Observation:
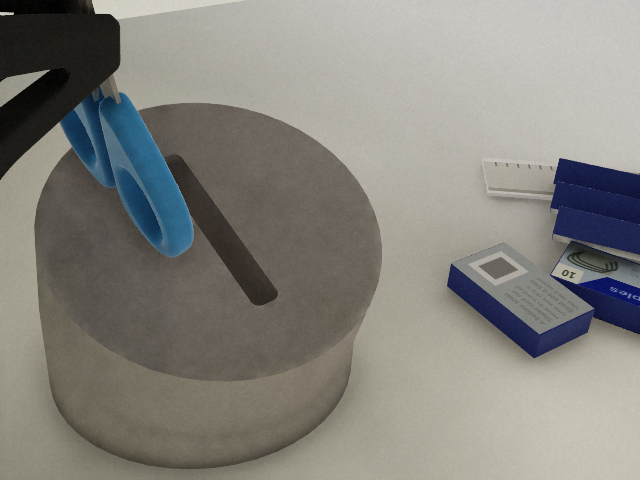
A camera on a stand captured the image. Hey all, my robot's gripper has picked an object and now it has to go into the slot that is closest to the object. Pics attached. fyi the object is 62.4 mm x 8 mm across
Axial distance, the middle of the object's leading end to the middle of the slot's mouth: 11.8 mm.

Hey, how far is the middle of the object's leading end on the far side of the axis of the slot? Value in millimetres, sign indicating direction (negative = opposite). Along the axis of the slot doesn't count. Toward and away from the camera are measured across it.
-4.1

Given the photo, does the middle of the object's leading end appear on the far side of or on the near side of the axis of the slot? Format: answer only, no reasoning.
near side

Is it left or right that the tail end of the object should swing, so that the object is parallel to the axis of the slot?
right

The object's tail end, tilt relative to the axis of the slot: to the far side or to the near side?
near side

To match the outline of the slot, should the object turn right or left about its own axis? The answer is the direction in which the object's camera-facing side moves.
left

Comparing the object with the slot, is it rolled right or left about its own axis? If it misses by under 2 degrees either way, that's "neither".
right

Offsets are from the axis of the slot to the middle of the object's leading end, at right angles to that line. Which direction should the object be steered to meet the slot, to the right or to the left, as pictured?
It should be steered to the right.

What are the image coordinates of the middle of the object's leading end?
(130, 201)

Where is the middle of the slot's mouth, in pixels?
(214, 226)

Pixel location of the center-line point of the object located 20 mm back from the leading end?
(119, 163)

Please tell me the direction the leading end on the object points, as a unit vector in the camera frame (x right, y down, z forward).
[-0.03, 0.51, 0.86]

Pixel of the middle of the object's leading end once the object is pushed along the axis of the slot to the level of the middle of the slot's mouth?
(128, 225)

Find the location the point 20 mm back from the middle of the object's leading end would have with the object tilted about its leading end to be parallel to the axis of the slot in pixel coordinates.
(133, 157)
